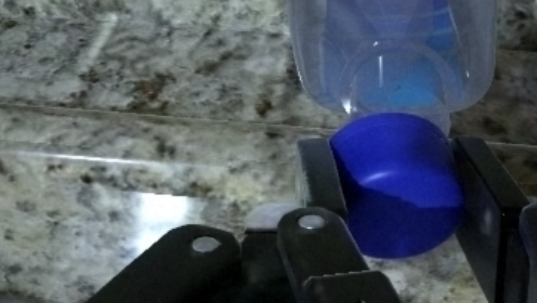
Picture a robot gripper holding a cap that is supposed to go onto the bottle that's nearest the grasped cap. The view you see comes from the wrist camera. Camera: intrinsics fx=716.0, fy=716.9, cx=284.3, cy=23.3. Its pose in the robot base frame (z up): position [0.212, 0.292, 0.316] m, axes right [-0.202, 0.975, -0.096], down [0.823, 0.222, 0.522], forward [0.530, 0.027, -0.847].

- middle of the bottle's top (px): (399,125)
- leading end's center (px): (385,160)
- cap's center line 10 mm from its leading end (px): (392,192)
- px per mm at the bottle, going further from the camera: 3.1
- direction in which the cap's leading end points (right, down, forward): [-0.03, -0.56, 0.83]
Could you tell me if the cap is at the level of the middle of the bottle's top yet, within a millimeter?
no
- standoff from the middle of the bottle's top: 15.2 mm
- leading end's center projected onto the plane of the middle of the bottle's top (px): (384,119)
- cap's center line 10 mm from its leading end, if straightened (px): (386,190)
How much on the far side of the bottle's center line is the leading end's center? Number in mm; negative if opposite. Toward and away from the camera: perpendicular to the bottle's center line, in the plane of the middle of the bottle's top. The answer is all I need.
-1.9
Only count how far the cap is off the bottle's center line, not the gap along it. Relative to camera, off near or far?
Near
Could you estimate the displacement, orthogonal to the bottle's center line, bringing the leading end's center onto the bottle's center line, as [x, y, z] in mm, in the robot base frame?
[0.6, 4.2, 0.0]
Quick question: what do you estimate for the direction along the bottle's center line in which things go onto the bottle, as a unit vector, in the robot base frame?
[0.00, 0.00, -1.00]
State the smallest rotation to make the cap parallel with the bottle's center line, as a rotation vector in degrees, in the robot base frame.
[8, -1, 0]
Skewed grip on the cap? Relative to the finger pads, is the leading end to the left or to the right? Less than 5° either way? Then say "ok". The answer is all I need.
ok
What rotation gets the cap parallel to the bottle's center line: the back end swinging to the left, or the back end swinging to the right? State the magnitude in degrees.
left, 7°
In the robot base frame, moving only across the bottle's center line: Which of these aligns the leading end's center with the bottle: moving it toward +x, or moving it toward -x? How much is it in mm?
+x, 0.6 mm
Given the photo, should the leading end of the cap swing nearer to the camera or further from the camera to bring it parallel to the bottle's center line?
further
